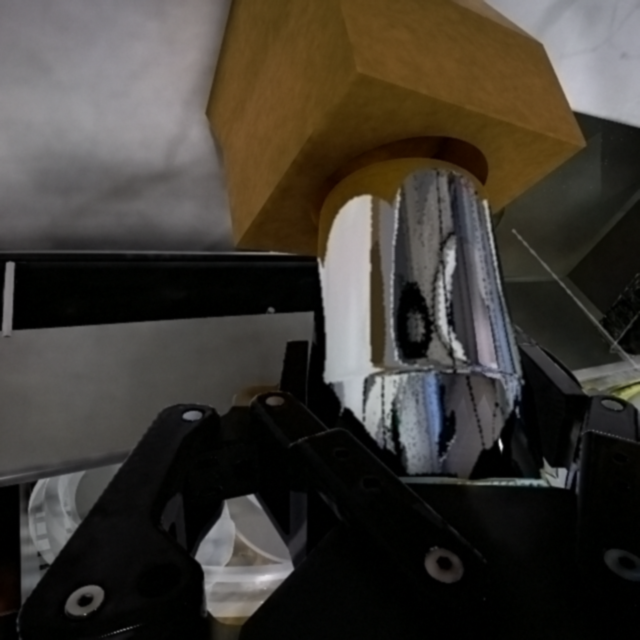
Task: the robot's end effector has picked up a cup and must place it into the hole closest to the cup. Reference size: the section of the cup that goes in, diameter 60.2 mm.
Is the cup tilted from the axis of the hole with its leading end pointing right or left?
right
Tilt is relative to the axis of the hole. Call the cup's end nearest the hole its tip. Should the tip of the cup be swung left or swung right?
It should be swung left.
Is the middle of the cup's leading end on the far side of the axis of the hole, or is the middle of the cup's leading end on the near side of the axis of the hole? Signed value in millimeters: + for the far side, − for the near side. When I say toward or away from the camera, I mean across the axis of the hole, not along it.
-4.7
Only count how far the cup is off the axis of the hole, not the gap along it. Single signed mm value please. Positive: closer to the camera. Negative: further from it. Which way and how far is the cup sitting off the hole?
4.7
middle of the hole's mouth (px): (398, 198)
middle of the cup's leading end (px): (401, 203)
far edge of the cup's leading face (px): (410, 240)
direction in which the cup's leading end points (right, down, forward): [0.01, -0.94, 0.35]
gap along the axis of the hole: 5.3 mm
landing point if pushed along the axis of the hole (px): (398, 191)
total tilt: 10°
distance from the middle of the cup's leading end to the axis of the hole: 4.8 mm
